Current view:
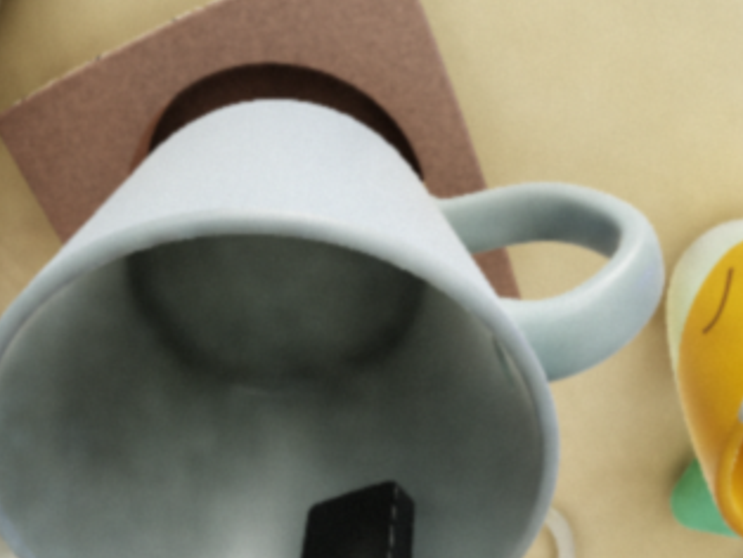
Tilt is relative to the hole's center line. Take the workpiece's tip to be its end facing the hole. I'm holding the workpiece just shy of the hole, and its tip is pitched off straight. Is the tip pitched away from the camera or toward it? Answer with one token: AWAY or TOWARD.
AWAY

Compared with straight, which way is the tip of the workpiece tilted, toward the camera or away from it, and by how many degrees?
Away from the camera, 3°

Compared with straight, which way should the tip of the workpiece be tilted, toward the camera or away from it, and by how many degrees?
Toward the camera, 3°

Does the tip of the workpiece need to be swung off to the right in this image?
Yes.

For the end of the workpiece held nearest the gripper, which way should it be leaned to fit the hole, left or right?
left

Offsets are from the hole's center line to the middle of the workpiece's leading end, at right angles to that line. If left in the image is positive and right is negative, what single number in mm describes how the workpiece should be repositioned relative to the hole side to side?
+4 mm

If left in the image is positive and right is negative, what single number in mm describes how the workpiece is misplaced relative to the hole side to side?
-4 mm
